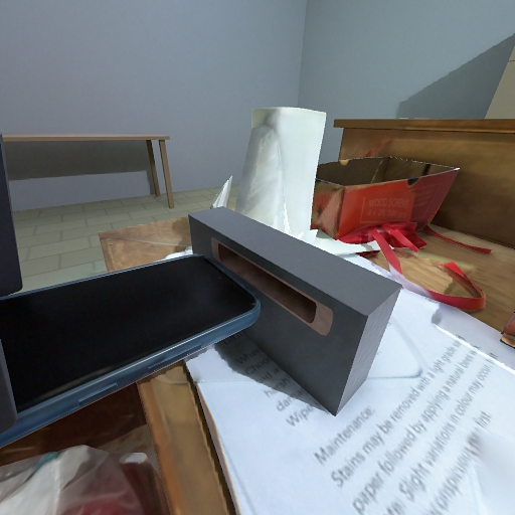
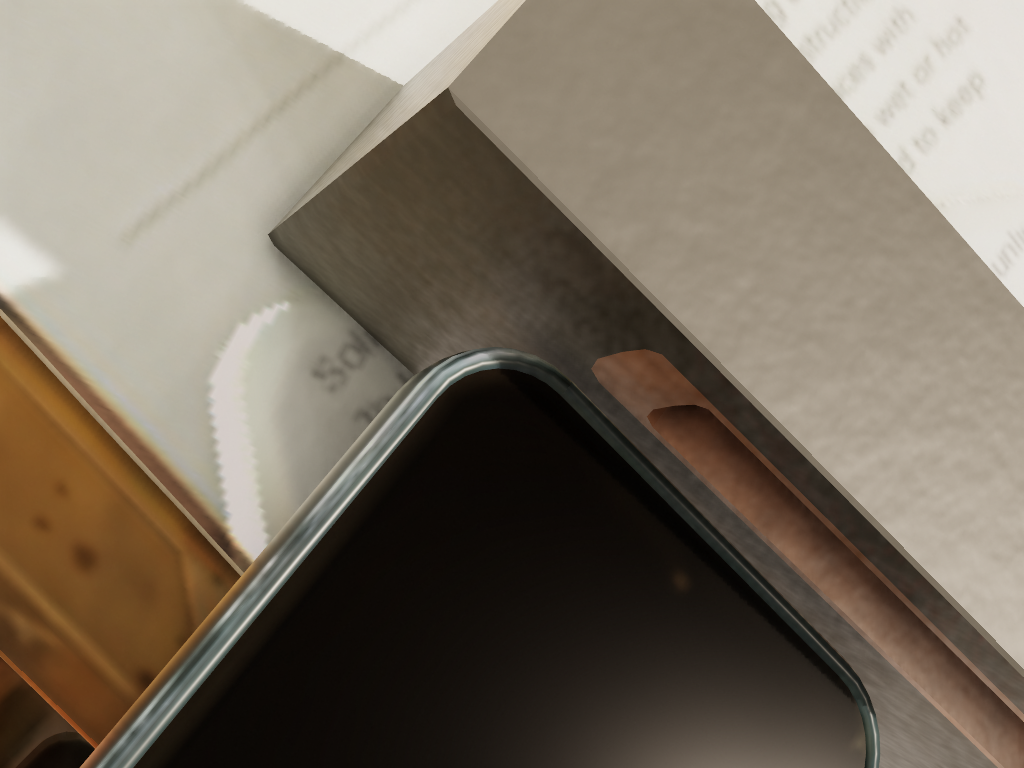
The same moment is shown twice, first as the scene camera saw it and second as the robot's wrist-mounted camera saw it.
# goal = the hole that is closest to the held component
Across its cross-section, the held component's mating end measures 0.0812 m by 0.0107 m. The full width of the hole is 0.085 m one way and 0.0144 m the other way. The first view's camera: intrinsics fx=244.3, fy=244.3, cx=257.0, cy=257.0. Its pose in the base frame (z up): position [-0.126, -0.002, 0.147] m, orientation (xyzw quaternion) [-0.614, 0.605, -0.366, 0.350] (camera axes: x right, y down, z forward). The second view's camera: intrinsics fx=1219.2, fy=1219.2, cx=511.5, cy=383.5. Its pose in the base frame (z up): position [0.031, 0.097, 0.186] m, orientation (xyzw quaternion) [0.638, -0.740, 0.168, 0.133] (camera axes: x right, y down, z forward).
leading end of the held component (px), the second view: (696,524)
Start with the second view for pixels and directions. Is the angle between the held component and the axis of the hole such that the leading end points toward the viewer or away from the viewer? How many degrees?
away, 5 degrees
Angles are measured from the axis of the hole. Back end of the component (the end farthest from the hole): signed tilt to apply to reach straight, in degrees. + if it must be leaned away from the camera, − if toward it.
5°
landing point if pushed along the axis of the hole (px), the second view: (709,506)
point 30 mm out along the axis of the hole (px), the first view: (214,297)
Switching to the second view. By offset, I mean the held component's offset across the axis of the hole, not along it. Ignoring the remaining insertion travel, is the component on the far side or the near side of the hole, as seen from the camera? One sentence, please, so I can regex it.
It is on the near side.
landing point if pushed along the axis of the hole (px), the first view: (234,277)
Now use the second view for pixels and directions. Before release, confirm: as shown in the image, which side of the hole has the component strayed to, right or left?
Left
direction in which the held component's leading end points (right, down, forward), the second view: [0.57, -0.72, 0.41]
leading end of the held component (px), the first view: (230,279)
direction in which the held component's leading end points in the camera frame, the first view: [0.77, -0.22, 0.60]
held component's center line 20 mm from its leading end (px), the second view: (613,651)
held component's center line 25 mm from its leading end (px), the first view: (197,290)
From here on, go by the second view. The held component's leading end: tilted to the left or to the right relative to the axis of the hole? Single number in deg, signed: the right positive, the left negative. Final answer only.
-1
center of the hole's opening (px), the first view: (257,277)
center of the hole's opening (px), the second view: (896,631)
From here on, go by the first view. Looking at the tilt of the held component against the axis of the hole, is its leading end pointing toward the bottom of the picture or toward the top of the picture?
down
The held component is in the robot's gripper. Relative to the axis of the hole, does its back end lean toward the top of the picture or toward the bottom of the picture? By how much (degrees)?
up, 5 degrees
